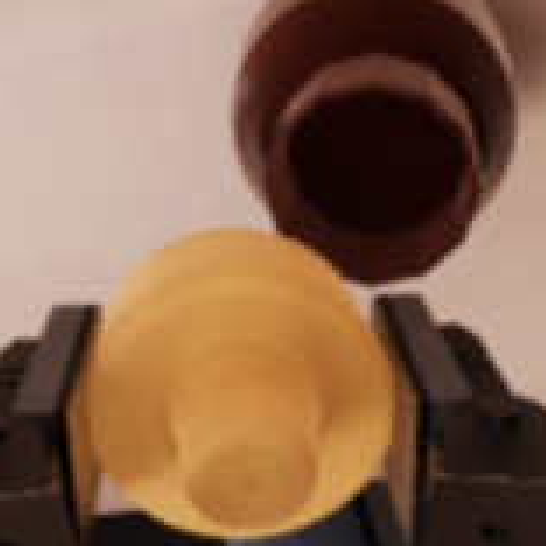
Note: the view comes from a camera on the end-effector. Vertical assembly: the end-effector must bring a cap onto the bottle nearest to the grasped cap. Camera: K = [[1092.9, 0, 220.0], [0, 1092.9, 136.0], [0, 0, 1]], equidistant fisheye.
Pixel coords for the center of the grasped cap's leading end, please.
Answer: (233, 344)
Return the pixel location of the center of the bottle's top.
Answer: (372, 186)
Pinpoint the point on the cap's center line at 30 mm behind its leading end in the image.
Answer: (236, 460)
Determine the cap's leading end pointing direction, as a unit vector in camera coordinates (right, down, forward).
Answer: [-0.01, -0.30, 0.95]
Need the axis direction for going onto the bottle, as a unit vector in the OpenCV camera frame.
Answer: [0.18, -0.29, 0.94]
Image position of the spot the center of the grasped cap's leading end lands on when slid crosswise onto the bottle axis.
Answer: (363, 246)
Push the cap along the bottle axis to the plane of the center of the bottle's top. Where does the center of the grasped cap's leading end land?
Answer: (258, 274)
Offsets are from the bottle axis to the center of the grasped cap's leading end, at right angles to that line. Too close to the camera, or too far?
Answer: Too far.
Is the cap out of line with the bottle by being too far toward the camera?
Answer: No
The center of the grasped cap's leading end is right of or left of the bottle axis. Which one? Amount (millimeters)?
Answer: Left, 14.1 mm
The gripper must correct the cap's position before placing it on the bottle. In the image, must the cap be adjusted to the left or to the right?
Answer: To the right
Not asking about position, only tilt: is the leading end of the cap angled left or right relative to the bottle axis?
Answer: Left
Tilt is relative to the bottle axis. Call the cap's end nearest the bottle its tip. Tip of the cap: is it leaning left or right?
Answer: Left.
